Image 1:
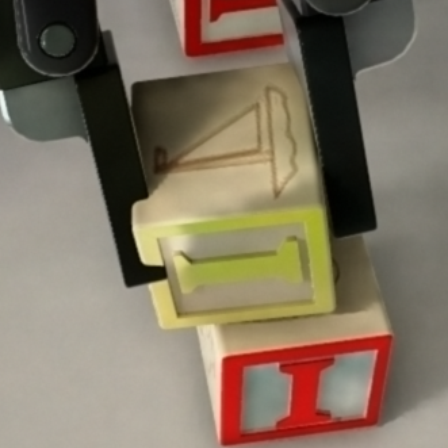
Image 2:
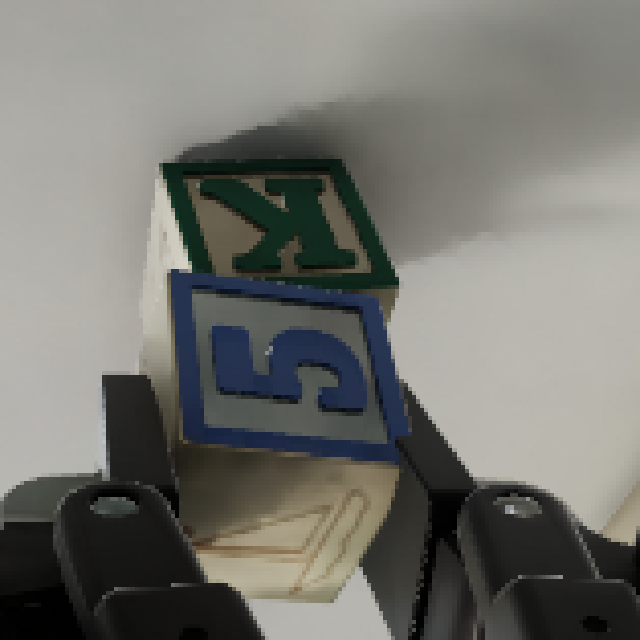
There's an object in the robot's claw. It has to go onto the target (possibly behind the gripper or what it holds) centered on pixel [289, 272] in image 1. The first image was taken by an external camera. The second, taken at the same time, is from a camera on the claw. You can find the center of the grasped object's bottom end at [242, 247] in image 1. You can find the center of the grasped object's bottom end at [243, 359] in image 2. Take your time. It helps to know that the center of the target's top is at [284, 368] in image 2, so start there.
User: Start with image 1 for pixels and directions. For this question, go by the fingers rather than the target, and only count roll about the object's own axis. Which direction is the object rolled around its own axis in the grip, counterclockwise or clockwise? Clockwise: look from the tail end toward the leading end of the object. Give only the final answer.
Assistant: Clockwise
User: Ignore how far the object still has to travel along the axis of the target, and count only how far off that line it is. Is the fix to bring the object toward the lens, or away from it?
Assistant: Toward the lens, 3.1 mm.
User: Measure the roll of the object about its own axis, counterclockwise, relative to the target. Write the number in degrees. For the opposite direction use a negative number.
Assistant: -7
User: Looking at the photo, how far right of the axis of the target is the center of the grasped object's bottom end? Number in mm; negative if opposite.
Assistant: -8.5
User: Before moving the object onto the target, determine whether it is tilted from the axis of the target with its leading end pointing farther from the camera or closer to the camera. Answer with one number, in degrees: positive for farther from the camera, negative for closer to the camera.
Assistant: 2
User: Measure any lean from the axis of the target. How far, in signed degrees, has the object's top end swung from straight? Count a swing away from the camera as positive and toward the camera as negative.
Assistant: -2°
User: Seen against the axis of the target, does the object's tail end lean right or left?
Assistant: Left
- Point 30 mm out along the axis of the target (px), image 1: [298, 158]
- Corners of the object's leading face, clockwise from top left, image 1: [156, 188], [318, 169], [336, 312], [160, 331]
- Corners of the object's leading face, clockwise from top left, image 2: [165, 265], [380, 294], [309, 440], [116, 419]
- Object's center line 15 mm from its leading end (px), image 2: [254, 443]
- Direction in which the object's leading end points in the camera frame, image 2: [0.00, -0.71, 0.70]
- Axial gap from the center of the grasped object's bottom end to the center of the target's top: 2.3 mm
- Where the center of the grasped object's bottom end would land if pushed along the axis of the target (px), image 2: [239, 347]
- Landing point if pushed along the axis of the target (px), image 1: [241, 255]
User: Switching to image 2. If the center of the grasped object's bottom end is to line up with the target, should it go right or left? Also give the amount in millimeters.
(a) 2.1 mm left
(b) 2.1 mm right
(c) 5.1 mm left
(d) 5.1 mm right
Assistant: d
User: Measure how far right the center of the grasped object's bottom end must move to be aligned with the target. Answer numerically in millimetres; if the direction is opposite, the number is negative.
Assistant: 5.1
